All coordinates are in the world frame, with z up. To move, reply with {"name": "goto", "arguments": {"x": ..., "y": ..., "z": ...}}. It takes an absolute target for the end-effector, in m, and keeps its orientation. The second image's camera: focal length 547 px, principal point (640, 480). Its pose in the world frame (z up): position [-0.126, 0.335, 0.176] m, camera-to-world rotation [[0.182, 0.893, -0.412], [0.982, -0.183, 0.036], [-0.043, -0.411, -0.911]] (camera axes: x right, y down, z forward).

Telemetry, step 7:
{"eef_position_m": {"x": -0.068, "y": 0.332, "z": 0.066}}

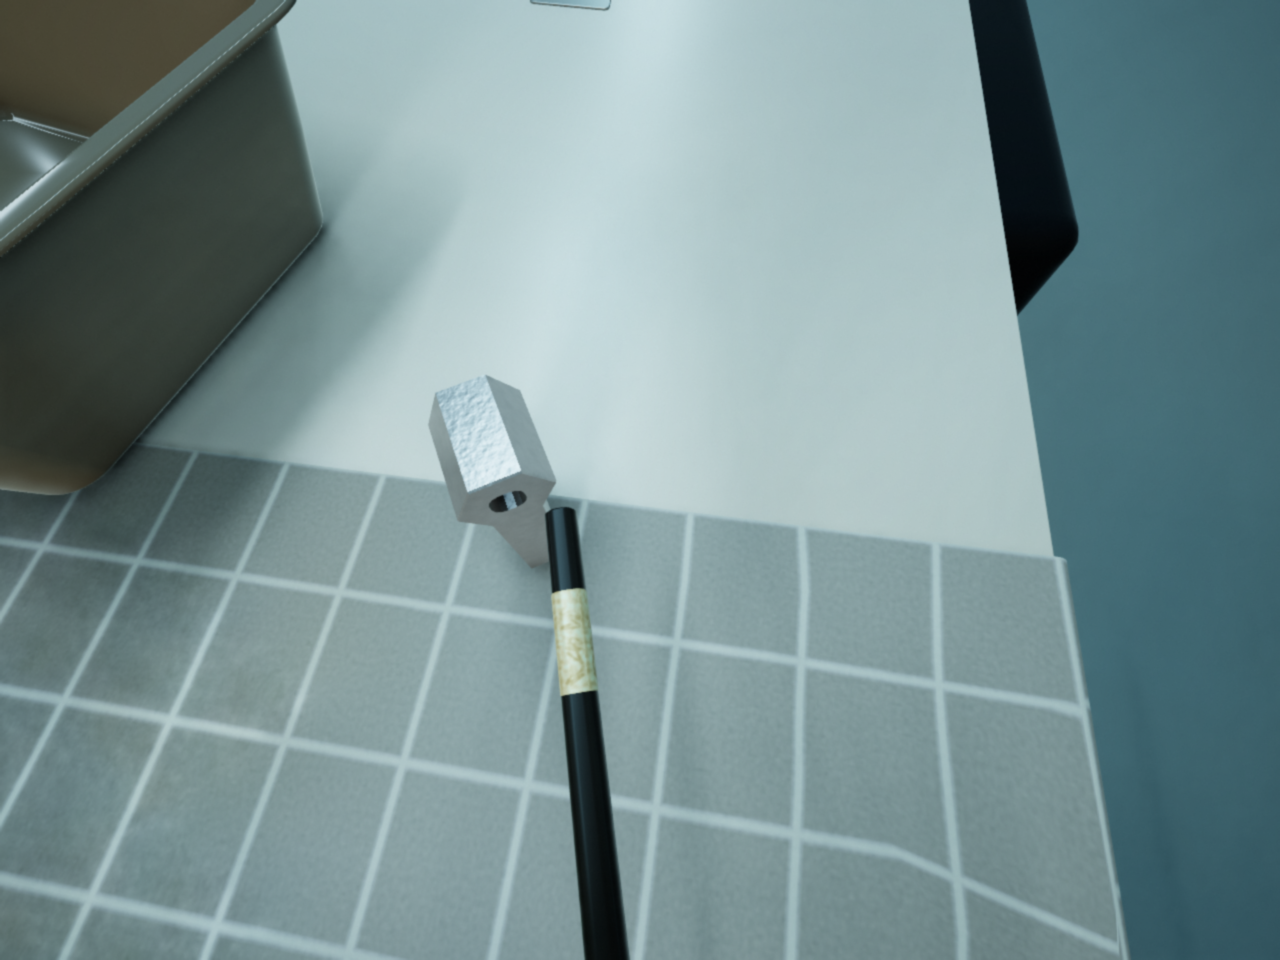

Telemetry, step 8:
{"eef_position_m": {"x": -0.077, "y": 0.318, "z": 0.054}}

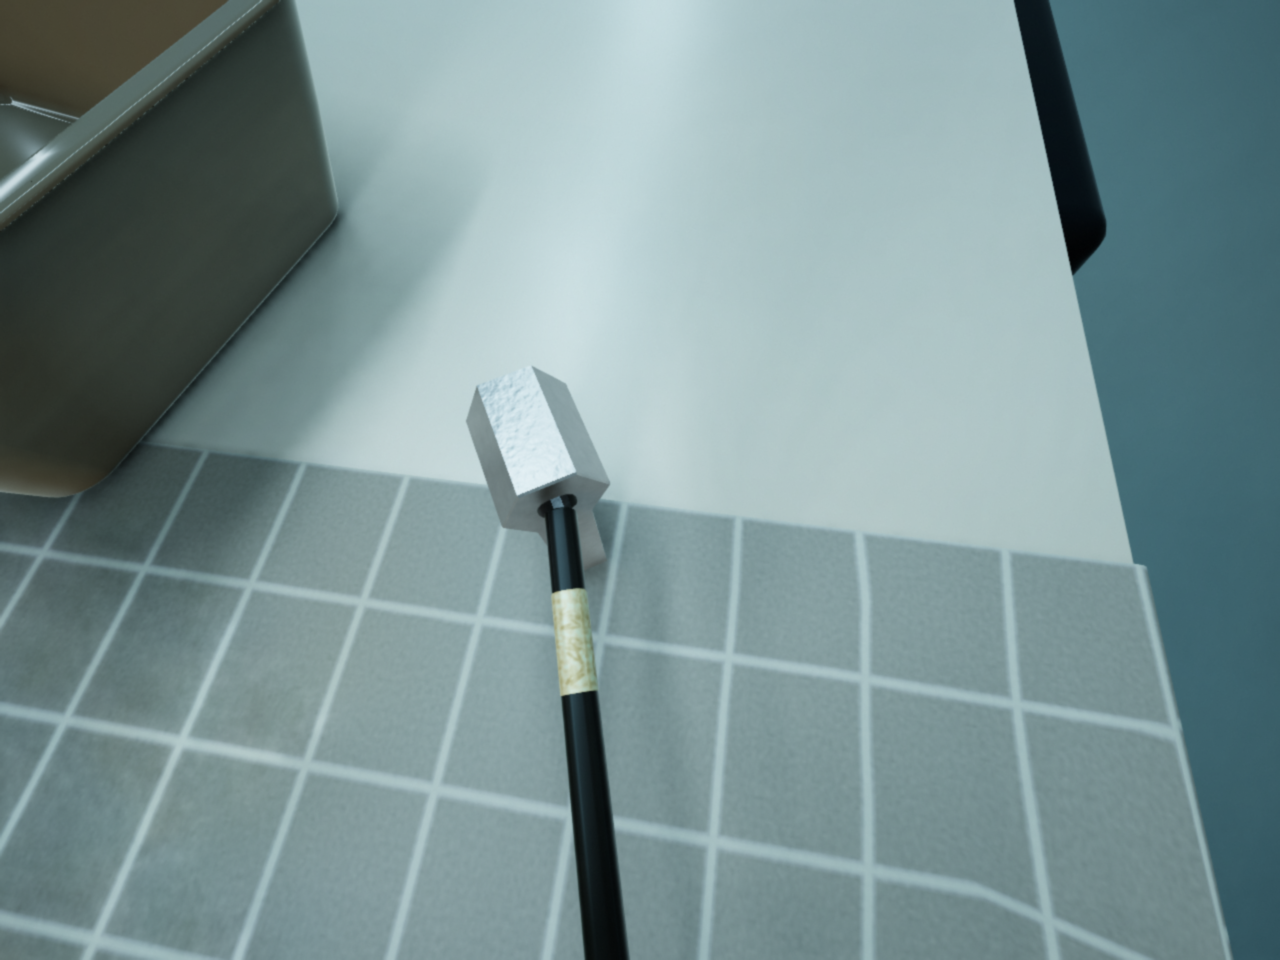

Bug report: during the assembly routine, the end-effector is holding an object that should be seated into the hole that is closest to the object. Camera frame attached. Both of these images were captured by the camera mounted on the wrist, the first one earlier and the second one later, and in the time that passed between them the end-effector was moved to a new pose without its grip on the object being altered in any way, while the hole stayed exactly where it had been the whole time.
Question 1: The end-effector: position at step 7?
{"x": -0.068, "y": 0.332, "z": 0.066}
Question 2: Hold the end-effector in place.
{"name": "goto", "arguments": {"x": -0.077, "y": 0.318, "z": 0.054}}
